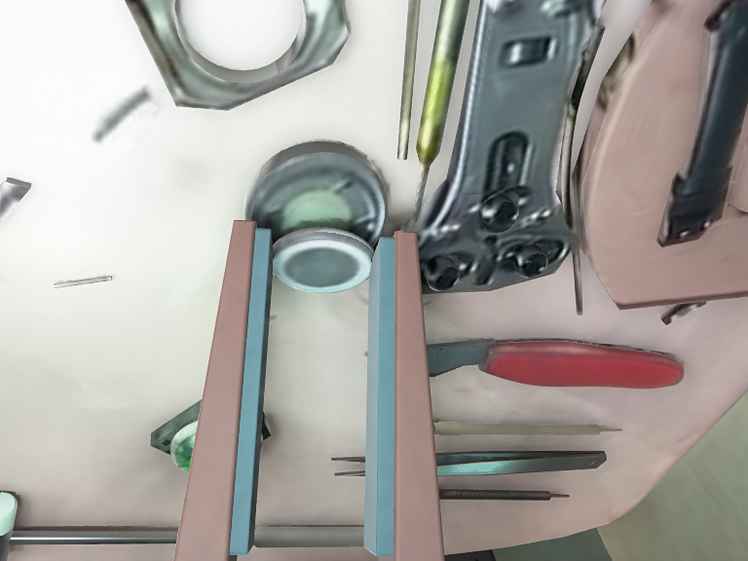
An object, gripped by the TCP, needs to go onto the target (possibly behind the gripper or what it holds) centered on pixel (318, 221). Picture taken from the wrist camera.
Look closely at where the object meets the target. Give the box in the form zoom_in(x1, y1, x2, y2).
zoom_in(140, 90, 410, 360)
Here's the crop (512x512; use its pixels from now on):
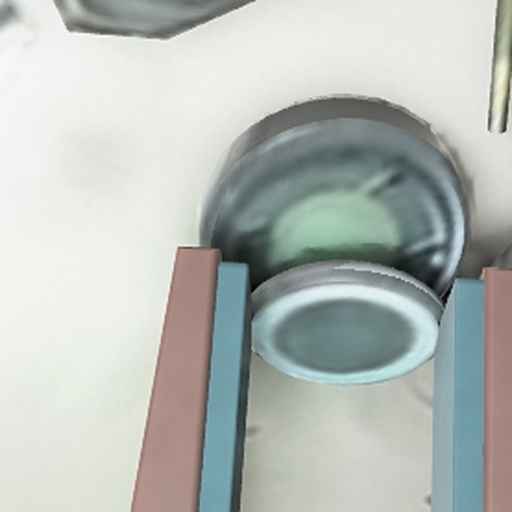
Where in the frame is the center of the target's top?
(339, 248)
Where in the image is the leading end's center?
(346, 316)
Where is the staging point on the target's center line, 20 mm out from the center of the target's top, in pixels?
(368, 358)
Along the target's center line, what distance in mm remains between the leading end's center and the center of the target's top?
4.6 mm
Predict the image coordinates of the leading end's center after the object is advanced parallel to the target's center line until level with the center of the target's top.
(339, 292)
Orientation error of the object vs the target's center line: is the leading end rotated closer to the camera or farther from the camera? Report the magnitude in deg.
closer, 14 degrees
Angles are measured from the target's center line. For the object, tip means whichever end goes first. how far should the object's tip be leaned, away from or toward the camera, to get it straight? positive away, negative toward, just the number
+14°
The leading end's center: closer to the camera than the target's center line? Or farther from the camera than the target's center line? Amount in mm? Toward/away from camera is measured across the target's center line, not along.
farther, 6.5 mm
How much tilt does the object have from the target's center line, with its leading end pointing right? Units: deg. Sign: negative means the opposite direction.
+13
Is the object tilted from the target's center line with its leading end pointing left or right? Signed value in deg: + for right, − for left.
+13
